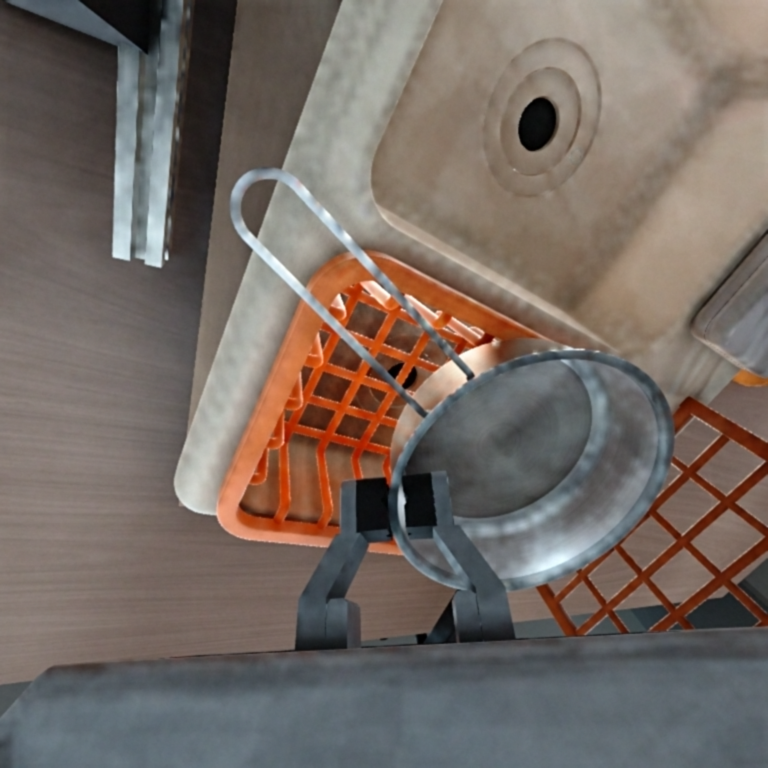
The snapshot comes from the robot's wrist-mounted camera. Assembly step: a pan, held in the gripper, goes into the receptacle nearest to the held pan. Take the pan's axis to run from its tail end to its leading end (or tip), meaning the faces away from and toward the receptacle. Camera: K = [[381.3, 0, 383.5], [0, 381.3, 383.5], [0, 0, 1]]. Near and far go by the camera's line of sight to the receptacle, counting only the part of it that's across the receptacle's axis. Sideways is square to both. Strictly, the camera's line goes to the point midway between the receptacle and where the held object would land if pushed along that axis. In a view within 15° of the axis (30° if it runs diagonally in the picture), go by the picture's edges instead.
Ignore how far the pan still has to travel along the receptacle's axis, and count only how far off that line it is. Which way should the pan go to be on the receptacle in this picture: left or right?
left

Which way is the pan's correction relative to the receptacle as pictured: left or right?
Left

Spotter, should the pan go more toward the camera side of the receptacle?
No

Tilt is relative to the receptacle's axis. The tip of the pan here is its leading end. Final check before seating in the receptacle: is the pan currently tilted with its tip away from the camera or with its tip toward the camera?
It is tilted with its tip 9.3° away from the camera.

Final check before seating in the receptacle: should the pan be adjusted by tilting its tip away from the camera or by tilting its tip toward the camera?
It should be adjusted by tilting its tip 9.3° toward the camera.

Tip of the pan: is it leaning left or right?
Right.
